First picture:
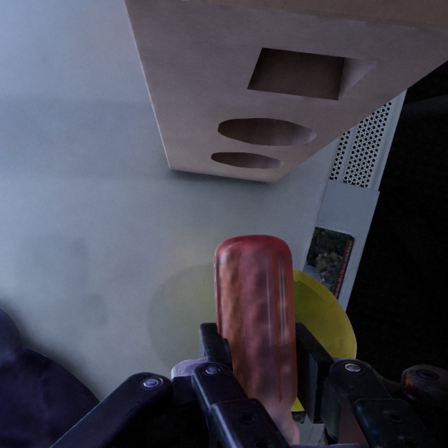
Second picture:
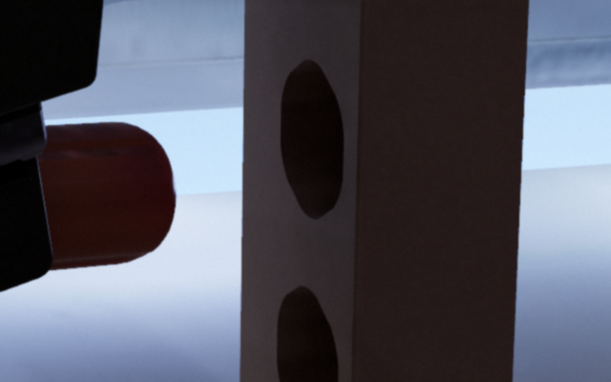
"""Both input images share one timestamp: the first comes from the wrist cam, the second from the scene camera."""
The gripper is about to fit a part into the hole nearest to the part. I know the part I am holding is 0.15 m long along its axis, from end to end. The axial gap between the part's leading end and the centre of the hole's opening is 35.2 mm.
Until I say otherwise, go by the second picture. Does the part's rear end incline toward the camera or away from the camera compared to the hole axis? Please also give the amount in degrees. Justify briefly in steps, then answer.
If it were straight, the part would be seen about 70° from end-on
It's seen about 59° from end-on
Its rear end leans 70 - 59 = 11° toward the camera, so its leading end points away from the camera
Final answer: toward, 11°
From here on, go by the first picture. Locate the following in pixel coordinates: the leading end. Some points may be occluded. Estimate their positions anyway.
(250, 235)
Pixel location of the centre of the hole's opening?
(265, 133)
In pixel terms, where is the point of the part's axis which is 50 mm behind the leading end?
(257, 368)
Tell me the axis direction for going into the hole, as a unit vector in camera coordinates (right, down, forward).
[0.14, -0.99, -0.09]
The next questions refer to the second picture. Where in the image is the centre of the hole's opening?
(311, 139)
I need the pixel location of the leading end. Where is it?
(157, 189)
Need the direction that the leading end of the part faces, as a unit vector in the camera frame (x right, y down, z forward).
[0.82, -0.07, 0.57]
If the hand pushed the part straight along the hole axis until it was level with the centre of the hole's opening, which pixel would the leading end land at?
(313, 175)
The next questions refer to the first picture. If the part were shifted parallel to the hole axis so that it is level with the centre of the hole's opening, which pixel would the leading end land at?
(265, 139)
